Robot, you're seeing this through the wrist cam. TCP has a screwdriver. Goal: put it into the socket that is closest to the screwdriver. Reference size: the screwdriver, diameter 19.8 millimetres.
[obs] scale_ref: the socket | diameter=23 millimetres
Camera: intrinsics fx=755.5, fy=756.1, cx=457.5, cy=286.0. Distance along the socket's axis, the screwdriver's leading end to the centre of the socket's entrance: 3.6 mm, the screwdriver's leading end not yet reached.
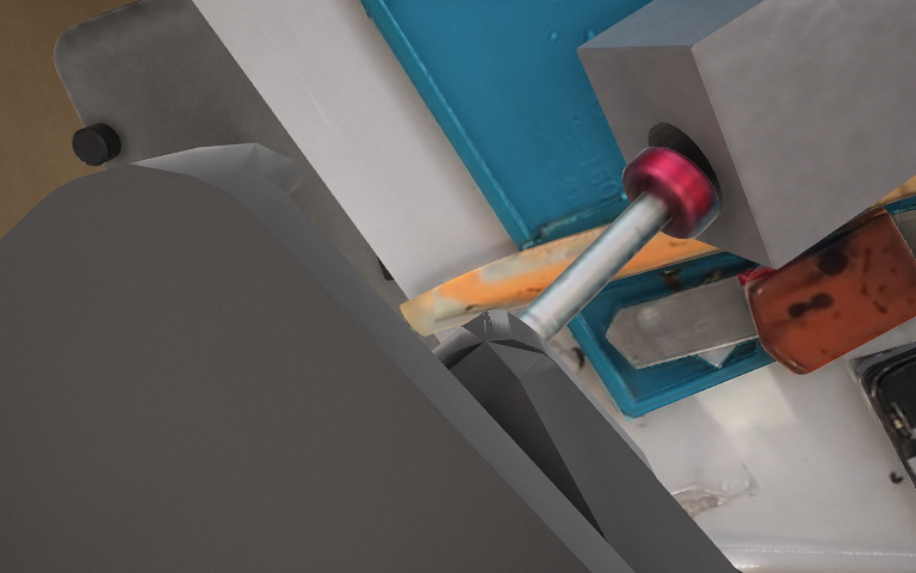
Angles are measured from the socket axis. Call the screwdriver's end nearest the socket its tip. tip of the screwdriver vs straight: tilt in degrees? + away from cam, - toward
+5°
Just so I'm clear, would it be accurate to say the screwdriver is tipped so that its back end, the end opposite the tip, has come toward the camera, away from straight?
Yes
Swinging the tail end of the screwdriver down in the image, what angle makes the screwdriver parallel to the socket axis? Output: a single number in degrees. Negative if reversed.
-11
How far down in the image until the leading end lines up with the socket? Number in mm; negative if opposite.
-1
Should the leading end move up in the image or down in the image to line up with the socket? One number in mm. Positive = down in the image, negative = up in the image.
-1
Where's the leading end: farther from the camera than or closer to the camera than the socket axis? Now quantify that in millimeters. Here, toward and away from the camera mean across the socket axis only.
Closer, 4 mm
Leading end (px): (680, 182)
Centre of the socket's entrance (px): (683, 171)
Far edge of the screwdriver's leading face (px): (661, 195)
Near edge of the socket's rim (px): (705, 156)
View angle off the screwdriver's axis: 62°
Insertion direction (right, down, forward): [0.83, -0.54, 0.11]
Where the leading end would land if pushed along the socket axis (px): (694, 172)
